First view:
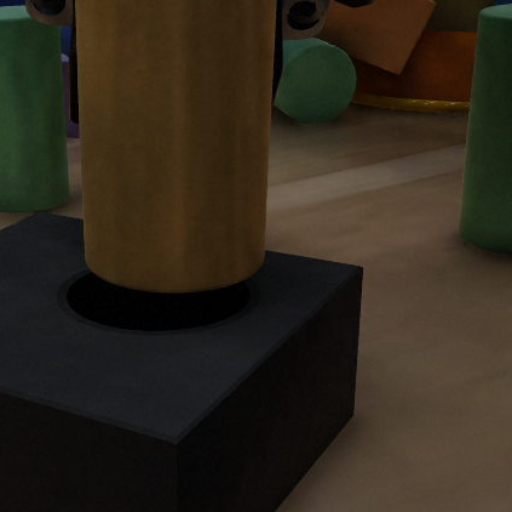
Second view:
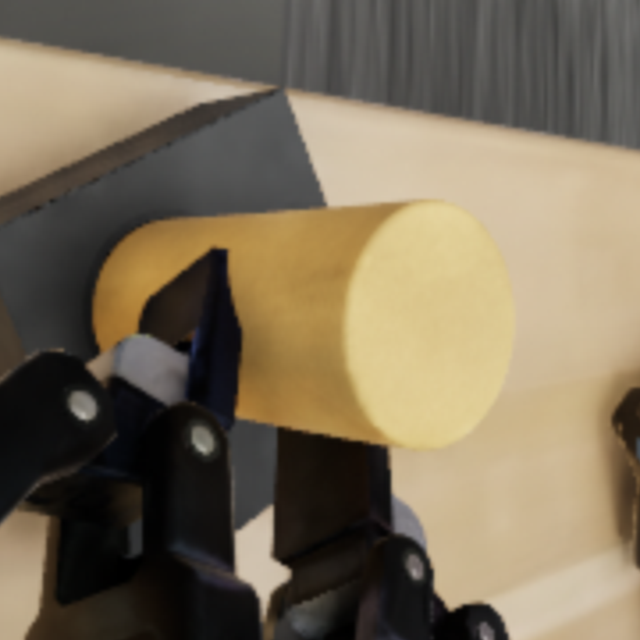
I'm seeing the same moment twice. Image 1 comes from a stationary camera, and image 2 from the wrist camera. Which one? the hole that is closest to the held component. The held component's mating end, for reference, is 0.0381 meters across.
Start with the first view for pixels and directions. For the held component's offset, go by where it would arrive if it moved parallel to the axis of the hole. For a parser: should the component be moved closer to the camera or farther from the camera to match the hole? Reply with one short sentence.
It should be moved closer to the camera.
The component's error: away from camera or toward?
Away from the camera.
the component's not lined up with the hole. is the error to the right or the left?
to the right
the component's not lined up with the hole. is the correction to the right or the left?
to the left
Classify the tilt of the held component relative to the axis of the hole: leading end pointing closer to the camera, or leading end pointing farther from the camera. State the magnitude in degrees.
Farther, 1°
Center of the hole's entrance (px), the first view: x=157, y=292
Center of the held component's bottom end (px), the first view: x=173, y=259
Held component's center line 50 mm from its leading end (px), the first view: x=173, y=19
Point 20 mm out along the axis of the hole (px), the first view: x=156, y=203
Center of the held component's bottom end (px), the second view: x=171, y=309
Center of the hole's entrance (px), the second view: x=171, y=306
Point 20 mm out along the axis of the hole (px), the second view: x=225, y=312
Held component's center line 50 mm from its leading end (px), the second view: x=332, y=322
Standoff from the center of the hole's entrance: 6.6 mm
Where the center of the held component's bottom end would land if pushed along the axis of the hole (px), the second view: x=154, y=307
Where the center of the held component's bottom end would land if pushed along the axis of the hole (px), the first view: x=174, y=288
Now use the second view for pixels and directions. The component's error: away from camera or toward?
Toward the camera.
